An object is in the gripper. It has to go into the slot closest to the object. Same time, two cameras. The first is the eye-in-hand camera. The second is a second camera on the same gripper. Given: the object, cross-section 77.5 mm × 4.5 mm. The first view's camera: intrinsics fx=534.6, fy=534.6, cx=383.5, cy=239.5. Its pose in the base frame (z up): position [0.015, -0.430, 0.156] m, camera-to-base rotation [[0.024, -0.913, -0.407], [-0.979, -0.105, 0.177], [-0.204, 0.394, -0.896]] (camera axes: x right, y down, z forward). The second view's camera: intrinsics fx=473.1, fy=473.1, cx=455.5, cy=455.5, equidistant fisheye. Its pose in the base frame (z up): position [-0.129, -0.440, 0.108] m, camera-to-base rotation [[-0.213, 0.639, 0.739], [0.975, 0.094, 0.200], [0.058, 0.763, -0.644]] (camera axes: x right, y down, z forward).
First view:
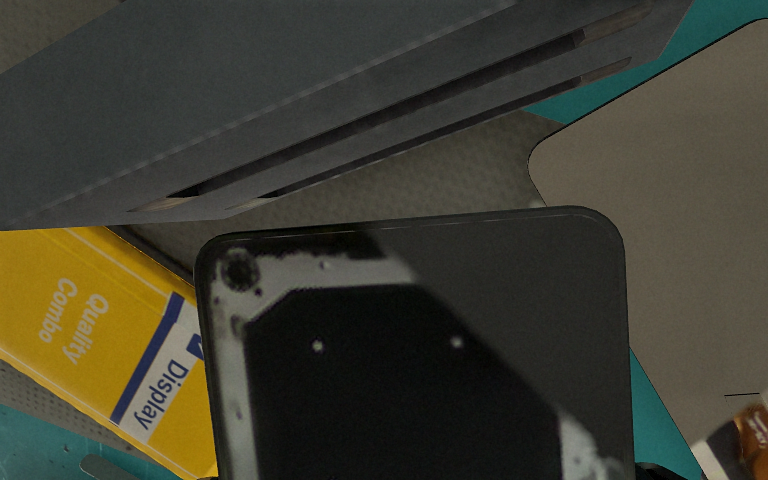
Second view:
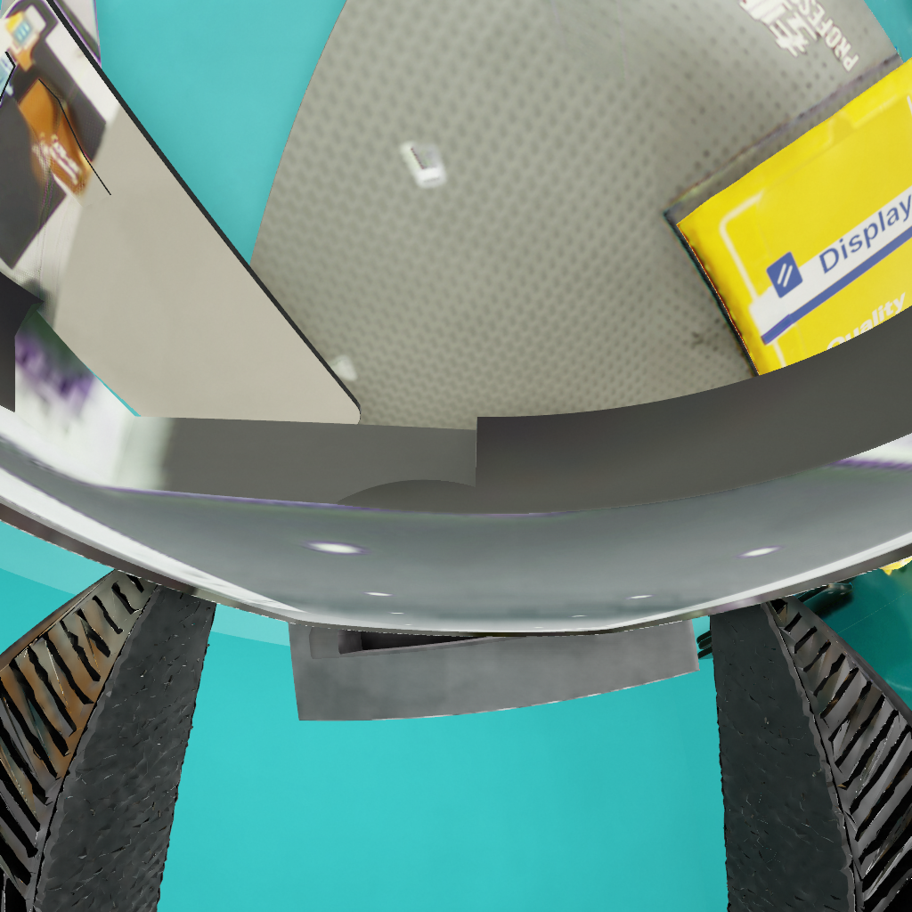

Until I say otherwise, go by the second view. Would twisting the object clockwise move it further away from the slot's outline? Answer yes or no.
Yes
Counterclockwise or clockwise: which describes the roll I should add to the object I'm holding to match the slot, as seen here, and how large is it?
Counterclockwise, 9°.
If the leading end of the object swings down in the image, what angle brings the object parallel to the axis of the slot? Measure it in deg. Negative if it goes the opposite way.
-5
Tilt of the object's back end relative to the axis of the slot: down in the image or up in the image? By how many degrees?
Up, 5°
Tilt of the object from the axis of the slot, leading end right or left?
Left
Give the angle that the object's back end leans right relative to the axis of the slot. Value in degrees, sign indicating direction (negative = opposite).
+13
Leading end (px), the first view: (391, 219)
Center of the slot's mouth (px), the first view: (353, 128)
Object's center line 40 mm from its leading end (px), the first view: (410, 432)
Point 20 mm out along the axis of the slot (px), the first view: (385, 234)
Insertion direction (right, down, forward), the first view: [-0.29, -0.96, 0.03]
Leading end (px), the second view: (454, 627)
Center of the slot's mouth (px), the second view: (472, 626)
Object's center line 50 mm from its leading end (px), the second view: (470, 608)
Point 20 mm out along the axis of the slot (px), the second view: (460, 628)
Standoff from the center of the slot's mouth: 18 mm
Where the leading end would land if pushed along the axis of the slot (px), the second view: (465, 625)
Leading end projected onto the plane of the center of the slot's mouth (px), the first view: (362, 125)
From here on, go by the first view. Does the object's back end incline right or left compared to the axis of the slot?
Left
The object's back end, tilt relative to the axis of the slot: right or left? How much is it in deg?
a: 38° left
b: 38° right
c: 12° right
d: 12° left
d
